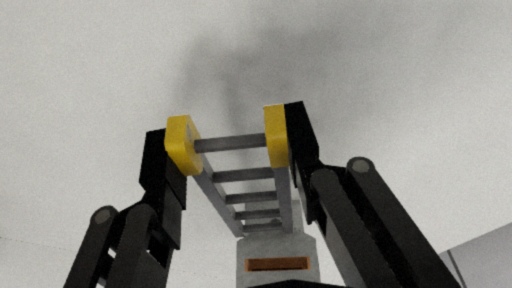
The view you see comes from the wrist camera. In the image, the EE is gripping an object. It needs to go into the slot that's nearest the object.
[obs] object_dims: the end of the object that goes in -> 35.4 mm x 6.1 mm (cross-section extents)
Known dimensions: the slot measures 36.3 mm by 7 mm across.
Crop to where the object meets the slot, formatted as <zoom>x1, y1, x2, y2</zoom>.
<zoom>170, 98, 360, 288</zoom>
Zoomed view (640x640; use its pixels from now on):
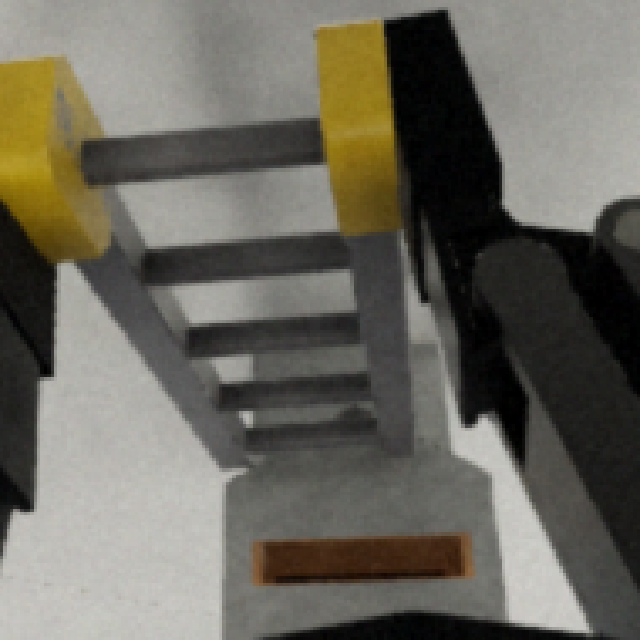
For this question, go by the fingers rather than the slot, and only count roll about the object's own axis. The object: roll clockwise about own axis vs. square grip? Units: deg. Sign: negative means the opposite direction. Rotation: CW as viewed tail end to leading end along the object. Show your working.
Across its leading end, its midline runs from [235, 463] to [408, 450]
Square in the fingers, that would run from [236, 473] to [406, 440]
So it's rolled about 6° clockwise
Answer: +6
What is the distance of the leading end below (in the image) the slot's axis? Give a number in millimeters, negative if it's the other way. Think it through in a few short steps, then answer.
Leading end at [321, 456], slot at [361, 559]
Gap along the axis ≈ 4.1 mm
Pushed straight in, it lands at [321, 462]
Its miss has a component of 97.3 px up in the image
Scale that way ≈ 5.62 px/mm
Offset = 97.3 / 5.62 = 17.3 mm
Answer: -17.3
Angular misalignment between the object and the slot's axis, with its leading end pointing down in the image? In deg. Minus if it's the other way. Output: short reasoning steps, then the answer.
Leading end at [321, 456]
50 mm back along its center line: [287, 366]
If it were straight, that would be at [311, 368]
The difference has a component of 2.5 px up in the image
At about 6.7 px/mm, that's 2.5 / 6.7 = 0.4 mm
Its tail end leans asin(0.4 / 50) = 0° that way
Answer: 0
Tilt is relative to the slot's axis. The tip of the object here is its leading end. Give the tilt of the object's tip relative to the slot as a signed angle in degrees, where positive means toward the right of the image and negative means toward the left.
+4°
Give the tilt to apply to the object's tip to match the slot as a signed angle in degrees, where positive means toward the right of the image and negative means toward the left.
-4°
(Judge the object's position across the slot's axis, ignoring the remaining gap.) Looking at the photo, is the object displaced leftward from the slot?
Yes
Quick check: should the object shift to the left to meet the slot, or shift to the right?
It should shift to the right.
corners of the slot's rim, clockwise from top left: [260, 542], [460, 535], [464, 576], [261, 583]
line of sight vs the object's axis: 16°
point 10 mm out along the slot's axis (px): [361, 549]
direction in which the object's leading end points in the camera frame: [0.12, 0.51, 0.85]
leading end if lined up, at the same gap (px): [361, 555]
